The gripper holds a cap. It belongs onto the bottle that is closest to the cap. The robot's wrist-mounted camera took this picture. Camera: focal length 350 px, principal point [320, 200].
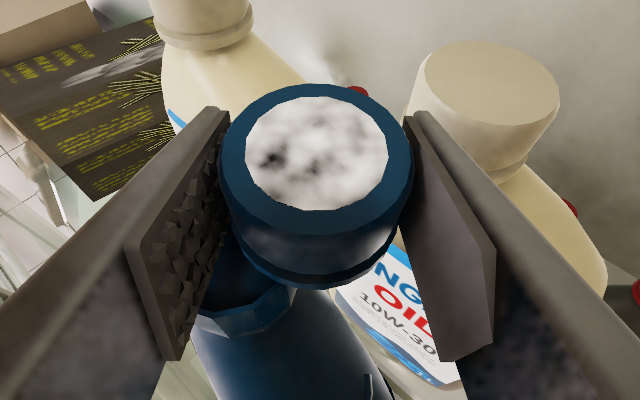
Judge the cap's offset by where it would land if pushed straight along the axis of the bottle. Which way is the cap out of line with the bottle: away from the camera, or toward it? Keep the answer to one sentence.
It is out of line away from the camera.
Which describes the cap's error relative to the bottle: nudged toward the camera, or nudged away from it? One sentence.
It's nudged away from the camera.
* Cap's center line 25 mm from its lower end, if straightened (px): [315, 142]
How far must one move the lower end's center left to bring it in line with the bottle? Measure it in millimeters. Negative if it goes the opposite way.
23.7
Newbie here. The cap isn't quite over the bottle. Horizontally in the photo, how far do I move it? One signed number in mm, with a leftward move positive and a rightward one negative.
+23.7 mm
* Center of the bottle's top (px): [227, 245]
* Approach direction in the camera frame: [-0.01, 0.55, 0.84]
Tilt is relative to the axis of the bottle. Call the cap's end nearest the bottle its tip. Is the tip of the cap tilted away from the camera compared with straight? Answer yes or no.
yes
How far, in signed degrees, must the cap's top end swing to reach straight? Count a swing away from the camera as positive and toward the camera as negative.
+3°
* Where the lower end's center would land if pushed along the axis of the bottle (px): [314, 218]
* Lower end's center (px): [315, 209]
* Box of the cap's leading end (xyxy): [232, 144, 396, 290]
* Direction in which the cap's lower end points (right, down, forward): [-0.03, 0.50, 0.87]
